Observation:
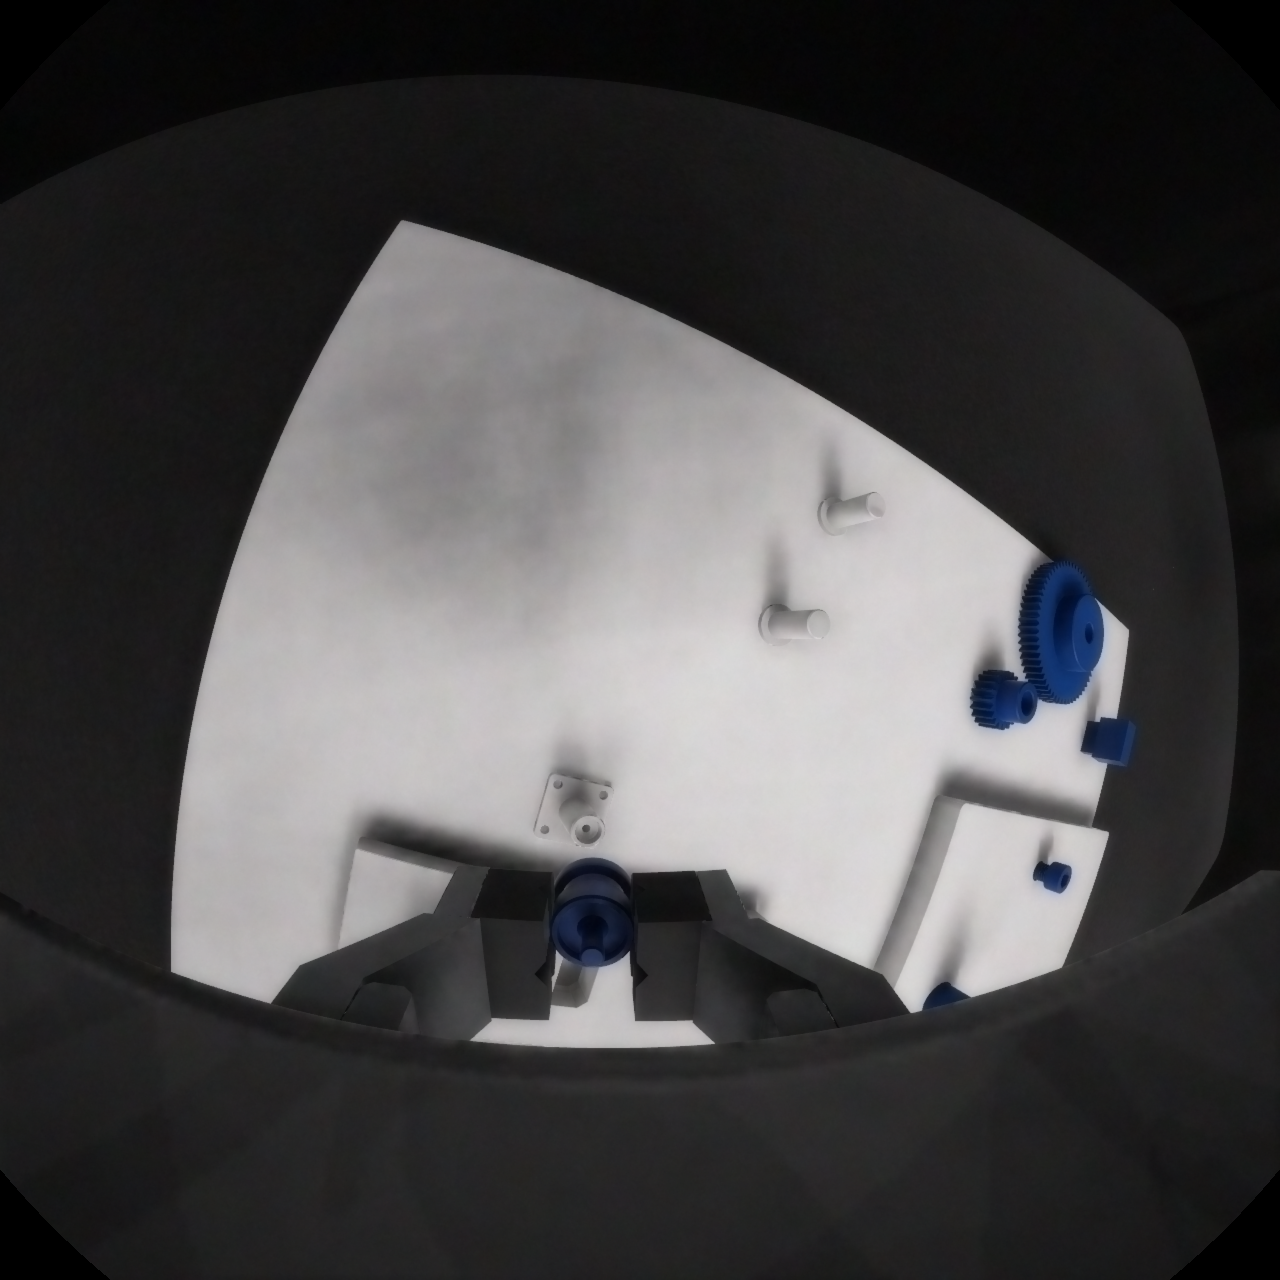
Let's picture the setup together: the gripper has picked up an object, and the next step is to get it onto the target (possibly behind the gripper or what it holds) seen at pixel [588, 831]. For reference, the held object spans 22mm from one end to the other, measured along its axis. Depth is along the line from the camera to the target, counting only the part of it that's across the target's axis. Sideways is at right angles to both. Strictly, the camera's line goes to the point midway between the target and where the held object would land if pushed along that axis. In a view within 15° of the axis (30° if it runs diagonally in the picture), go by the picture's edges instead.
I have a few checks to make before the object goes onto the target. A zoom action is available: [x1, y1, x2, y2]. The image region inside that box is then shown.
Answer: [460, 720, 700, 960]
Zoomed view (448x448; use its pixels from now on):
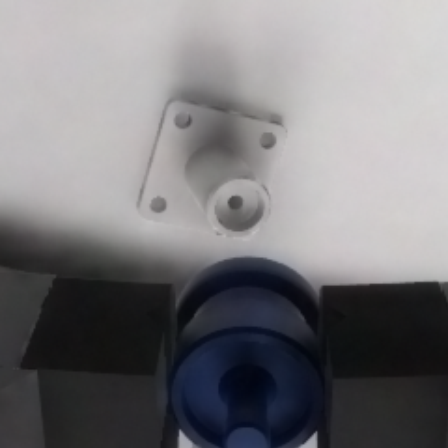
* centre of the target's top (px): x=239, y=208
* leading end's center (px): x=249, y=323
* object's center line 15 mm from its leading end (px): x=247, y=397
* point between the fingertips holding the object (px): x=247, y=346
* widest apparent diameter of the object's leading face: 151 px
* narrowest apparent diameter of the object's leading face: 132 px
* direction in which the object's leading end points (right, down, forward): [-0.07, 0.01, 1.00]
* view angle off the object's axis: 25 degrees
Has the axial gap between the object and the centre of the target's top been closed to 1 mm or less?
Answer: no
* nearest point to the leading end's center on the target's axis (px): x=322, y=316
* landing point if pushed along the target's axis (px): x=182, y=210
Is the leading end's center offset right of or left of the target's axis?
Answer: left
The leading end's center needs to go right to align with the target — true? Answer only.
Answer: yes
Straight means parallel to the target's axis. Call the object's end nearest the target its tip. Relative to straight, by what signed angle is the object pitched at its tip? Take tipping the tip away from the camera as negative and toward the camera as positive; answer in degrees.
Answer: -9°
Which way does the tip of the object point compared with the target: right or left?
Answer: Right
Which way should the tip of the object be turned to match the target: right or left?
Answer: Left
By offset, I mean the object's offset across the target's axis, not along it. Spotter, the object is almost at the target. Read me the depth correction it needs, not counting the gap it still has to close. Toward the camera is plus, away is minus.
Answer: -3.8 mm
